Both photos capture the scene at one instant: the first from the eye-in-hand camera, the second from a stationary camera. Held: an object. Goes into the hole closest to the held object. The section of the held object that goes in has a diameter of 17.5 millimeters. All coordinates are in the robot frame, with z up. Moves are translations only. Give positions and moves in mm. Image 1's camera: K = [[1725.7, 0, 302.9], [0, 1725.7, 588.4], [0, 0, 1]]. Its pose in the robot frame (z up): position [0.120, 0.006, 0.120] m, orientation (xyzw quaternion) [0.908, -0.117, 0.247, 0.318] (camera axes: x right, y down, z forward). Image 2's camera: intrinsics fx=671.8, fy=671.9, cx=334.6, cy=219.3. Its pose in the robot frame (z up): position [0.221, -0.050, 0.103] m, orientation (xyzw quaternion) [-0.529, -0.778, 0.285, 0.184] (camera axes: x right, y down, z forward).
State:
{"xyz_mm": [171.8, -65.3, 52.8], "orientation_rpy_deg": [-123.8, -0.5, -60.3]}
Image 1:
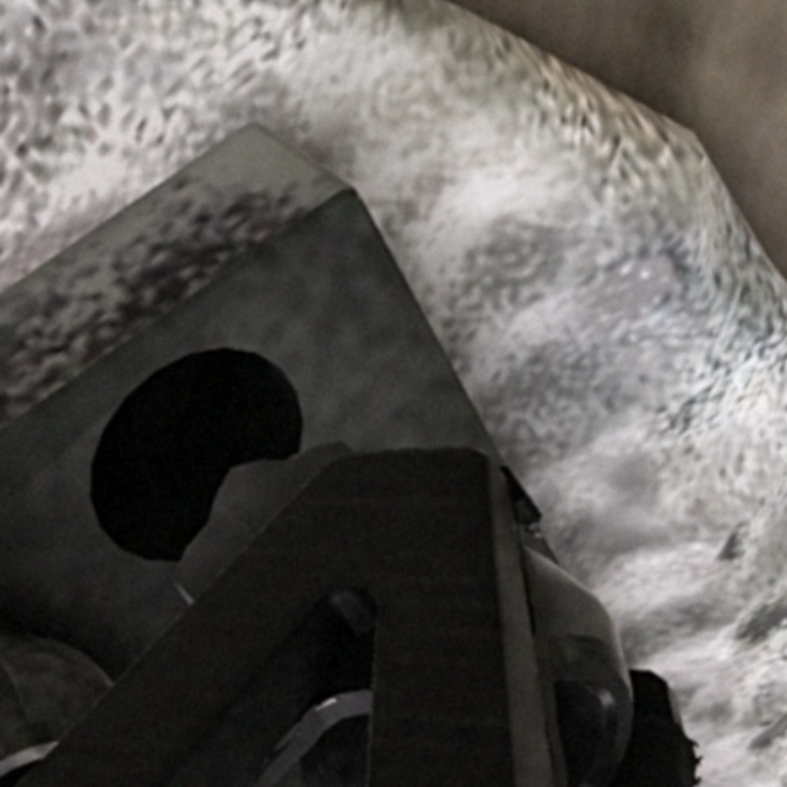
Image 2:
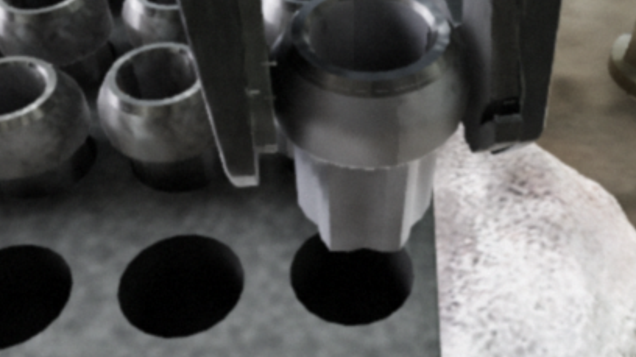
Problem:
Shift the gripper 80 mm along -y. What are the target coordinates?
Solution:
[171.8, -145.3, 52.8]
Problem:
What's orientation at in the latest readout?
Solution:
[-123.8, -0.5, -60.3]
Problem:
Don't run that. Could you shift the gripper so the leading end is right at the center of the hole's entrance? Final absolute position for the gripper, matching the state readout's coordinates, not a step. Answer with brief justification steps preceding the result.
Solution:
Now at [171.8, -65.3, 52.8]
Move by [1.3, -1.1, -14.1]
x: 171.8 + 1.3 = 173.1
y: -65.3 - 1.1 = -66.4
z: 52.8 - 14.1 = 38.7
So: [173.1, -66.4, 38.7]
